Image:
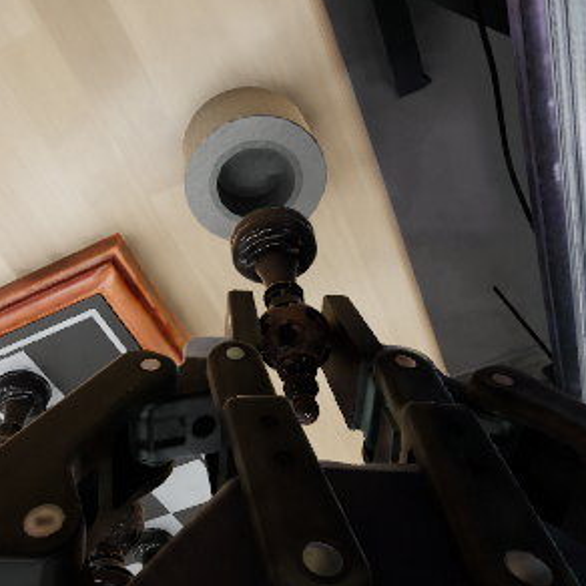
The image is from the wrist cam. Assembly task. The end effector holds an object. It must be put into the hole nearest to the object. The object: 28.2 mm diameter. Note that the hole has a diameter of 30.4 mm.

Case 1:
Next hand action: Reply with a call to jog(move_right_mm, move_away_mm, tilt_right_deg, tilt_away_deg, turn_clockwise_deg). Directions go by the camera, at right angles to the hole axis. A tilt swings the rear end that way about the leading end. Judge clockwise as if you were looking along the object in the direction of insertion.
jog(0.2, -2.1, 3, -9, 0)
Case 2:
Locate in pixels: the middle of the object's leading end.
(270, 237)
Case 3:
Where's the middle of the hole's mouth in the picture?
(255, 184)
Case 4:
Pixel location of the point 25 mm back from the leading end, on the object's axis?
(281, 291)
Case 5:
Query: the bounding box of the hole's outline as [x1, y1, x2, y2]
[216, 147, 294, 218]
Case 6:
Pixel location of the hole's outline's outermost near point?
(245, 148)
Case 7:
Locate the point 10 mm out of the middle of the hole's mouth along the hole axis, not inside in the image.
(259, 196)
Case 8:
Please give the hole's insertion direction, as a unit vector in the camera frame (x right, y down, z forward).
[-0.03, -0.54, 0.84]
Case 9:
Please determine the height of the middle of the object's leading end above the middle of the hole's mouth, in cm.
3.62 cm
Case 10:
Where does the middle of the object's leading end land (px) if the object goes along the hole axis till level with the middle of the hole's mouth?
(256, 188)
